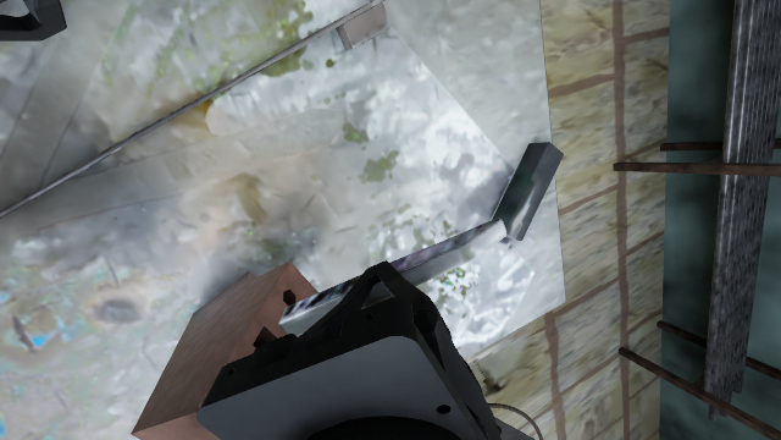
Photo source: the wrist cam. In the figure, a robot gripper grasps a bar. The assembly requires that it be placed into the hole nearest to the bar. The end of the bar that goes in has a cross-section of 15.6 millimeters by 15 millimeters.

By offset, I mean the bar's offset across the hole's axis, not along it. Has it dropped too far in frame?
No
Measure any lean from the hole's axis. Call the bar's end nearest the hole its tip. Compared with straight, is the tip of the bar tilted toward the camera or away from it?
The tip is tilted 7.9° toward the camera.
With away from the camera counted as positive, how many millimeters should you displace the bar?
9 mm
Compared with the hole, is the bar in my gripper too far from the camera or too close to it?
It's too close to the camera.
